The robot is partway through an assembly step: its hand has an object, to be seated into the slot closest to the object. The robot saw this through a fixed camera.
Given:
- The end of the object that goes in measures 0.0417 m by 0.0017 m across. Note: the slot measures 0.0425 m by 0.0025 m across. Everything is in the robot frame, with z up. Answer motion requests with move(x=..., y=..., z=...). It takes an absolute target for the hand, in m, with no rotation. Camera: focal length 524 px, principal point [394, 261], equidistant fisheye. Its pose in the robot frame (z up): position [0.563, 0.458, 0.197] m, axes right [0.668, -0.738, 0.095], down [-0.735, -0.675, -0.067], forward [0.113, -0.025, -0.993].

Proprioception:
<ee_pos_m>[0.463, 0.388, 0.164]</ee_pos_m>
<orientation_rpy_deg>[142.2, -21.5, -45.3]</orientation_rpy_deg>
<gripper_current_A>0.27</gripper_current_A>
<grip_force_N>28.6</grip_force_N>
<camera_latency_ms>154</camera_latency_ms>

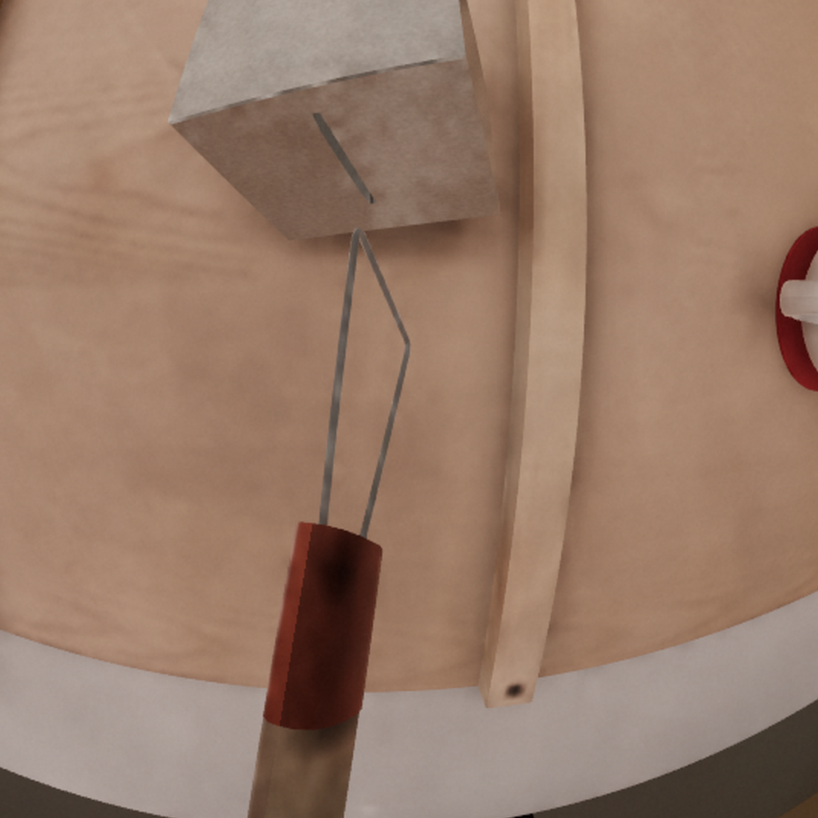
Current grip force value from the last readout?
28.6 N

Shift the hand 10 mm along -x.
move(x=0.453, y=0.388, z=0.164)
